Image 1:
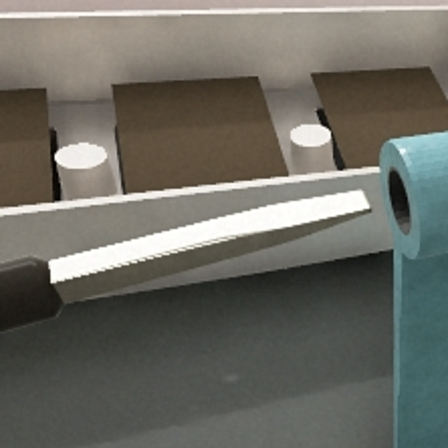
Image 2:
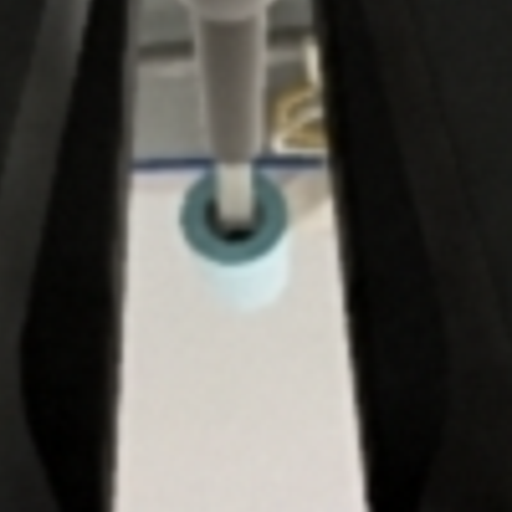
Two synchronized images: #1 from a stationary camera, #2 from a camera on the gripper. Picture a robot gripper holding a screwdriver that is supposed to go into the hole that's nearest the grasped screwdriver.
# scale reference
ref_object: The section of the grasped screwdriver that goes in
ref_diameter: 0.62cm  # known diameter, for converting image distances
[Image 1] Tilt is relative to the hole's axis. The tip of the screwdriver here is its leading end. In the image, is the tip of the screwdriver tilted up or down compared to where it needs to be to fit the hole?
up
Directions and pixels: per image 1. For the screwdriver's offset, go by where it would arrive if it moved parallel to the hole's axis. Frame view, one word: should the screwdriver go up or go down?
down
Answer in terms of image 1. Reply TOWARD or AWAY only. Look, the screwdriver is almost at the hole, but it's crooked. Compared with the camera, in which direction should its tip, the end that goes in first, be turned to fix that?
AWAY
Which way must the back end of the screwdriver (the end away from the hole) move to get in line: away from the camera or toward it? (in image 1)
Toward it
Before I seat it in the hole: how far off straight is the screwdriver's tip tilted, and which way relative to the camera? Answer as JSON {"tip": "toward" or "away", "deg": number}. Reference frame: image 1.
{"tip": "toward", "deg": 6}
